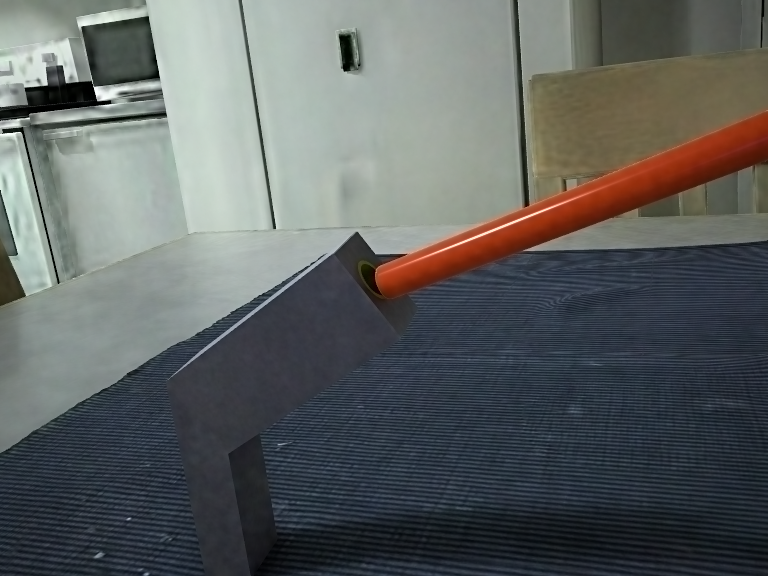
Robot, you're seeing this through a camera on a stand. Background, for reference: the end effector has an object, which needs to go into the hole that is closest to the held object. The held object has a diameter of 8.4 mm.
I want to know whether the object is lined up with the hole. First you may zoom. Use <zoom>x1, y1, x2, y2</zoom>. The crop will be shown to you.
<zoom>320, 210, 490, 380</zoom>
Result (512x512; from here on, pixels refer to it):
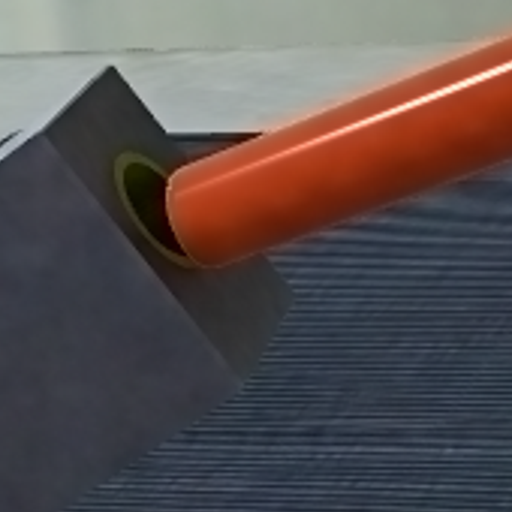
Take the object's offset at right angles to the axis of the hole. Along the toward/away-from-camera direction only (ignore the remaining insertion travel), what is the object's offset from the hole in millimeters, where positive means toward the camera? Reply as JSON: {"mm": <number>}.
{"mm": 4}
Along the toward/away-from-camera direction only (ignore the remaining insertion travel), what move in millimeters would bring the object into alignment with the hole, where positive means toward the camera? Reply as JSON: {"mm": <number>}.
{"mm": -4}
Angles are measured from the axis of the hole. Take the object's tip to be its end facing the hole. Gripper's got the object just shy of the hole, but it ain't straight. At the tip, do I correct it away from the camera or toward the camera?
Toward
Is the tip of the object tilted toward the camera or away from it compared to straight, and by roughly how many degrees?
Away from the camera, 6.4°
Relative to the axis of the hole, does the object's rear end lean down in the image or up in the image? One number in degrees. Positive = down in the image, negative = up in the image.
12.5
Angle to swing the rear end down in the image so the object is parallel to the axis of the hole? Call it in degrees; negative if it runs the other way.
-12.5
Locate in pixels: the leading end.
(196, 219)
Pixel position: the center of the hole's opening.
(161, 209)
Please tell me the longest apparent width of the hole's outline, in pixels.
111
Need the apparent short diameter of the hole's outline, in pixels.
46
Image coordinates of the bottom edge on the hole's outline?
(193, 254)
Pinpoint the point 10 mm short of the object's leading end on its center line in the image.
(302, 178)
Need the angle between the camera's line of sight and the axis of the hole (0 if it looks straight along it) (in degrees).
65.2
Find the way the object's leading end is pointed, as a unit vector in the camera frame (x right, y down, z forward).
[-0.81, 0.31, 0.50]
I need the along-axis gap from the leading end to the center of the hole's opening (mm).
4
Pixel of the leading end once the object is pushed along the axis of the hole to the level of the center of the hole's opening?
(162, 243)
